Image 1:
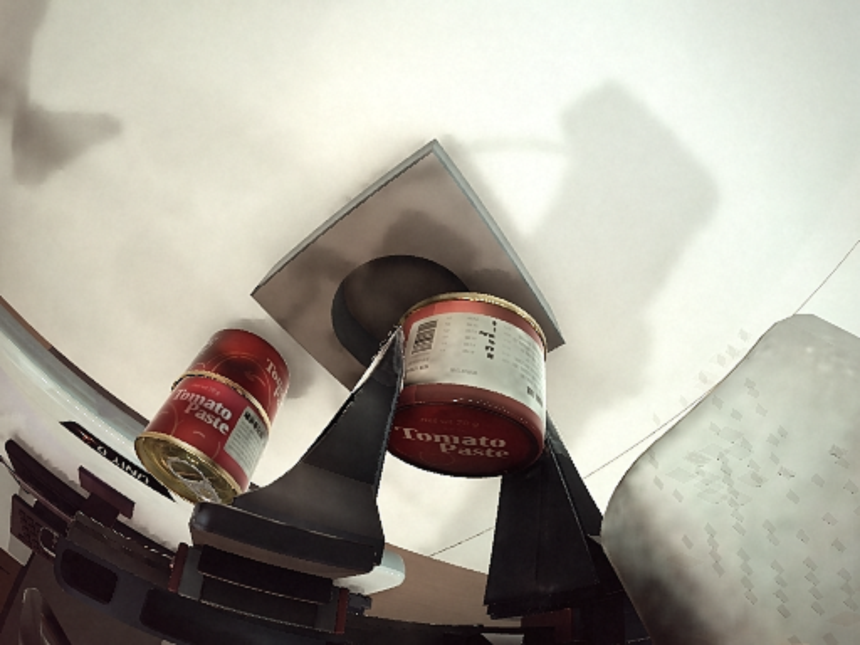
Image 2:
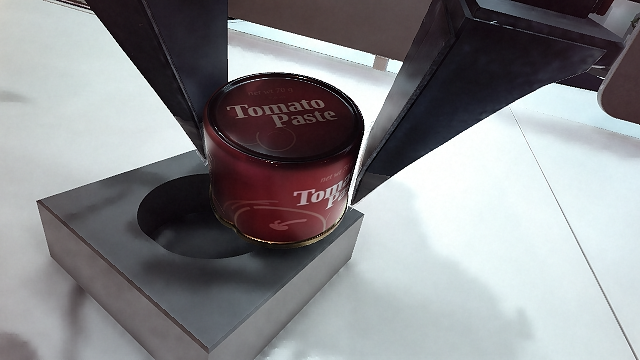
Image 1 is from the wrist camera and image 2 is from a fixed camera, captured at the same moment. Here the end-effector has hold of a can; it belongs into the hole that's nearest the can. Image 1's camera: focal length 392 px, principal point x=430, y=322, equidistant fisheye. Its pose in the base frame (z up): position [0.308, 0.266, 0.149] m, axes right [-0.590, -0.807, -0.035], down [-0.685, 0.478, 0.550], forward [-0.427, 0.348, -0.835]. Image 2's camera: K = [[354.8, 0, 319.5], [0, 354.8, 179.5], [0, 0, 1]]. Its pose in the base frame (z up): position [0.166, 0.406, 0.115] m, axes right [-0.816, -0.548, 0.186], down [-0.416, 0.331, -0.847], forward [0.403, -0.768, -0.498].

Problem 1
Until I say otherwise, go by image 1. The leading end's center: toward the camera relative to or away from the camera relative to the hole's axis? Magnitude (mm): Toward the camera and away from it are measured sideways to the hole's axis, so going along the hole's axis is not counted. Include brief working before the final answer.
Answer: Image 1: leading end at x=470, y=348, hole at x=403, y=323
Image 2: leading end at x=280, y=192, hole at x=215, y=209
Let g be the gap along the axis, d the offset away from image 1's camera, and s the offset to the right in image 1
s ≈ 24.5 mm
In image 1 it looks 5.1 mm out along the axis: 0.56 g + 0.82 d - 0.12 s = 5.1
In image 2 it looks 7.4 mm out along the axis: 0.8 g - 0.59 d + 0.06 s = 7.4
Solving: g = 9.7 mm, d = 3.2 mm
Final answer: away, 3.2 mm
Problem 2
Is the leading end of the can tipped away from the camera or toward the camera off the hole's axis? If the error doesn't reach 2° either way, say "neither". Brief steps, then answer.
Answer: If it were straight, the can would be seen about 37° from end-on
It's seen about 50° from end-on
Its rear end leans 50 - 37 = 13° away from the camera, so its leading end points toward the camera
Final answer: toward
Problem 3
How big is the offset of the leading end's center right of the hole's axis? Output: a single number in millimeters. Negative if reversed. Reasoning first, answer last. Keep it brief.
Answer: Leading end at x=470, y=348, hole at x=403, y=323
Gap along the axis ≈ 9.8 mm
Pushed straight in, it lands at x=468, y=333
Its miss has a component of 65.7 px right
Scale that way ≈ 2.68 px/mm
Offset = 65.7 / 2.68 = 24.5 mm
Final answer: 24.5
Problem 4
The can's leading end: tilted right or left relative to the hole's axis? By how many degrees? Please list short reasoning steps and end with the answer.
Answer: Leading end at x=470, y=348
30 mm back along its center line: x=459, y=421
If it were straight, that would be at x=474, y=409
The difference has a component of 12.9 px left
At about 3.28 px/mm, that's 12.9 / 3.28 = 3.9 mm
Its rear end leans asin(3.9 / 30) = 7° that way, so its leading end points right
Final answer: right, 7°
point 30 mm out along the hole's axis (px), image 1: x=394, y=376
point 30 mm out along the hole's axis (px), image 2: x=218, y=141
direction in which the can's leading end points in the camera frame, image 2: [-0.13, 0.70, 0.70]
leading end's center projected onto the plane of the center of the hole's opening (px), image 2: x=277, y=211
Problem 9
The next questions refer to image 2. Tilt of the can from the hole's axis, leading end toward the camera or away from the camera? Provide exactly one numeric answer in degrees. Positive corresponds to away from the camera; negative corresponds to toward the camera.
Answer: 14
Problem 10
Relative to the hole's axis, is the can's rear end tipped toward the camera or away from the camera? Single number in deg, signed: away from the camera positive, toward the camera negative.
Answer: -14
